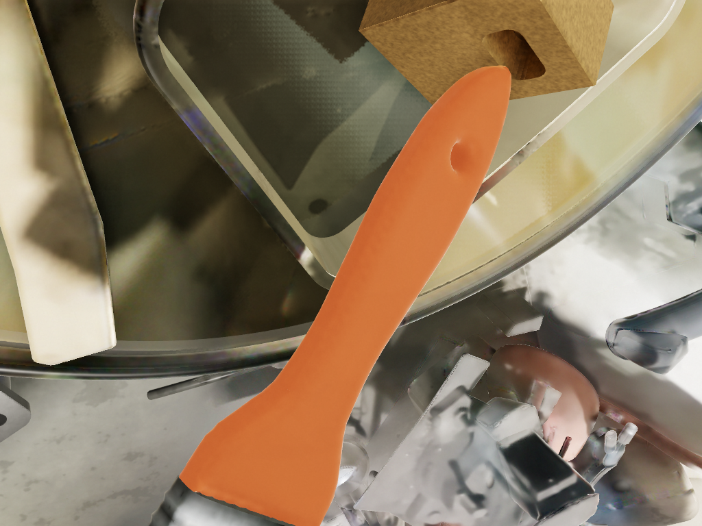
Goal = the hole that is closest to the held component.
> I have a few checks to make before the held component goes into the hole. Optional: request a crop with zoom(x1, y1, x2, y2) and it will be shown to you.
zoom(330, 0, 640, 310)
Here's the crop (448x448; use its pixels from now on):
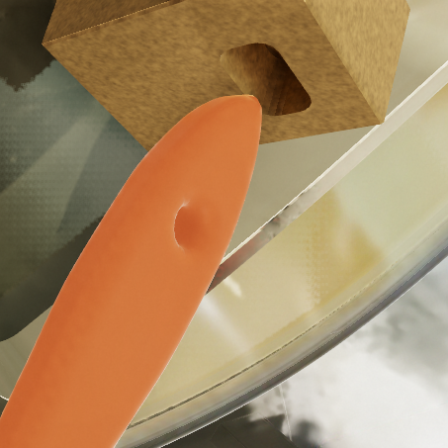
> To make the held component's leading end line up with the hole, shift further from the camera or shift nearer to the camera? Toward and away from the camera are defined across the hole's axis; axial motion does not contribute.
Nearer
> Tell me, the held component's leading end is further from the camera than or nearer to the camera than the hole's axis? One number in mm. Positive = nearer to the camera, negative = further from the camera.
-2.4
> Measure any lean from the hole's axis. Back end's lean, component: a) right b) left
b
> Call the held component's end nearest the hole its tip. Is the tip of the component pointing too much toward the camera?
No
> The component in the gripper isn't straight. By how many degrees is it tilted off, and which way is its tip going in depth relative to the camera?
2°, tip away from the camera
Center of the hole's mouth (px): [266, 81]
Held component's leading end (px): [244, 100]
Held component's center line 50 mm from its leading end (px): [102, 351]
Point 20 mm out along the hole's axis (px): [236, 188]
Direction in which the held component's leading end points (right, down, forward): [0.49, -0.84, 0.23]
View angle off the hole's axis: 54°
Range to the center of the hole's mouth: 14.8 cm
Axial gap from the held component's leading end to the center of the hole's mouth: 2.6 mm
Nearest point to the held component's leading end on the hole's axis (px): [262, 95]
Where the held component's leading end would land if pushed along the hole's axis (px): [248, 87]
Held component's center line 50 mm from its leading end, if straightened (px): [165, 379]
